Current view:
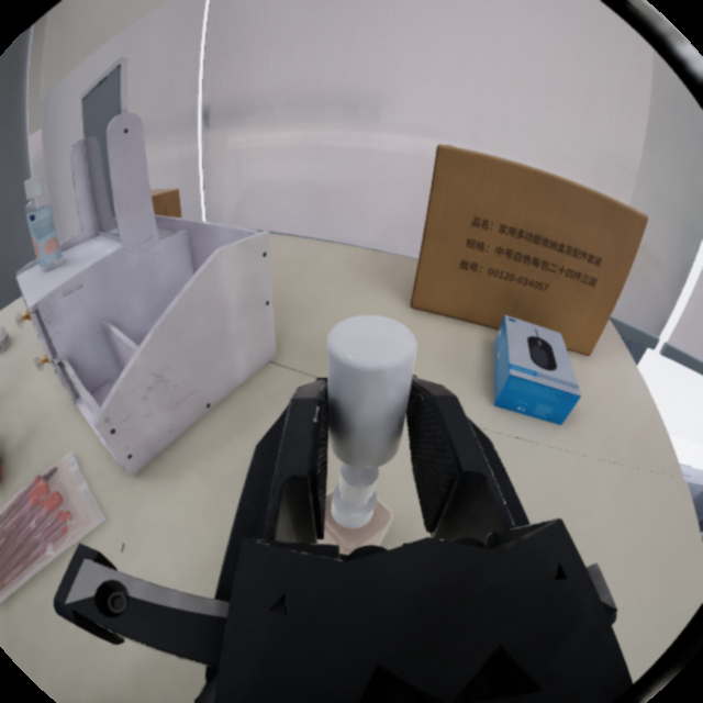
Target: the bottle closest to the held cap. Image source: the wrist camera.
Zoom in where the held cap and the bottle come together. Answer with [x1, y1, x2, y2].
[260, 290, 470, 500]
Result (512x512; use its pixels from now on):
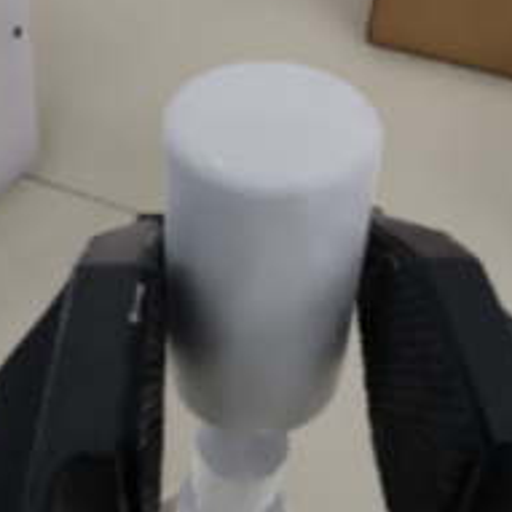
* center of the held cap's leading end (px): [255, 366]
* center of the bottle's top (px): [243, 439]
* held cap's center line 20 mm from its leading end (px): [262, 265]
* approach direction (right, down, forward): [-0.08, 0.79, 0.61]
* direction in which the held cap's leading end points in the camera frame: [-0.02, 0.80, 0.59]
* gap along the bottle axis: 16 mm
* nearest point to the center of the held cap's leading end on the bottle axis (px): [255, 378]
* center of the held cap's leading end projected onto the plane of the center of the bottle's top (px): [243, 427]

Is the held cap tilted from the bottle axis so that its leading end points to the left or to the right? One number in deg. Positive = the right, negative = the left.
4

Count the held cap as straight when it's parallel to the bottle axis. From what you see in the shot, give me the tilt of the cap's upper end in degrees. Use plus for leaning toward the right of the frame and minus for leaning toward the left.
-4°

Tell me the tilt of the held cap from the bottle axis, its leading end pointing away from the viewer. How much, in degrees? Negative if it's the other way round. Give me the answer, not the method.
0

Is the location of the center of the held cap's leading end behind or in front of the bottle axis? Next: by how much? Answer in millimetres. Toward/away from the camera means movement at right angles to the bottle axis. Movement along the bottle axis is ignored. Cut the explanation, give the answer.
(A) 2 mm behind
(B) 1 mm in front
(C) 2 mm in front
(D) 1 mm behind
A

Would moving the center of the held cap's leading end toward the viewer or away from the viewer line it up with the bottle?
toward
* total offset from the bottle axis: 2 mm
